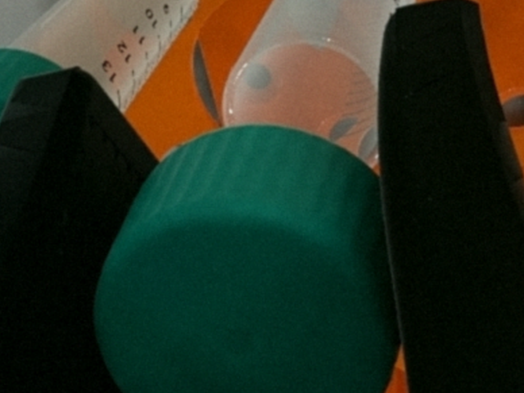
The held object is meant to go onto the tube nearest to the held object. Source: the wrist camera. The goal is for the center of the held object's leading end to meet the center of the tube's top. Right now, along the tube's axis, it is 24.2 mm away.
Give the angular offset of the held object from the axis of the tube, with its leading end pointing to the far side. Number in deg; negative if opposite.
4

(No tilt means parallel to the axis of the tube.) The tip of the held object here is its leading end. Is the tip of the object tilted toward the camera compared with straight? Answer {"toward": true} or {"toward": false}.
{"toward": false}
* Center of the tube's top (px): (306, 115)
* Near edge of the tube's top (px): (333, 37)
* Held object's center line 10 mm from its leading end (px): (242, 332)
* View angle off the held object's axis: 31°
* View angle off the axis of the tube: 26°
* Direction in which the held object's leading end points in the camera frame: [0.21, -0.43, 0.88]
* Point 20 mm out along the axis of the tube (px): (267, 223)
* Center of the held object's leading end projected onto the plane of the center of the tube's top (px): (315, 118)
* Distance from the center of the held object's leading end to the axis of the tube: 0.9 mm
